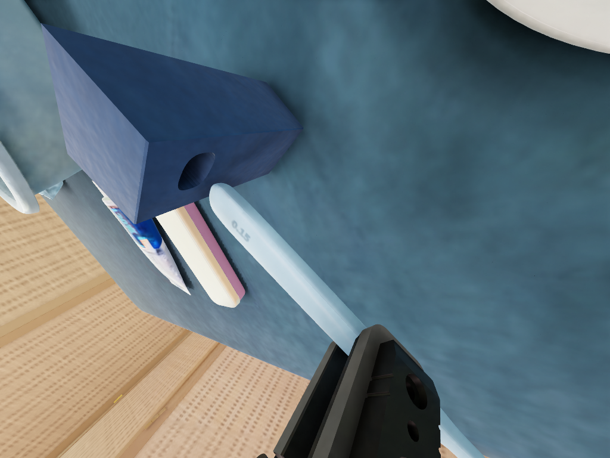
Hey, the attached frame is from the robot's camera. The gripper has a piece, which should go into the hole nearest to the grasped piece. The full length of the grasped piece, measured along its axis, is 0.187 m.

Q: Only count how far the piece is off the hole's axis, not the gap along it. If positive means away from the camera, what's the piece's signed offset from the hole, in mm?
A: +9.0 mm
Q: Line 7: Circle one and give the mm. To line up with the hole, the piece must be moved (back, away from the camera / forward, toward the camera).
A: Forward, toward the camera, 9.0 mm
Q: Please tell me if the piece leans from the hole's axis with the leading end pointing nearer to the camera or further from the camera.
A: Further
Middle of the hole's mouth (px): [196, 172]
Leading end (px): [212, 188]
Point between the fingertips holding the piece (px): [370, 371]
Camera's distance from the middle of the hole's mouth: 8.2 cm
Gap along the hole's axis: 4.3 mm
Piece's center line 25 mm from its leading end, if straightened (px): [253, 233]
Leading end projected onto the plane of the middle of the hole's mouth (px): [205, 179]
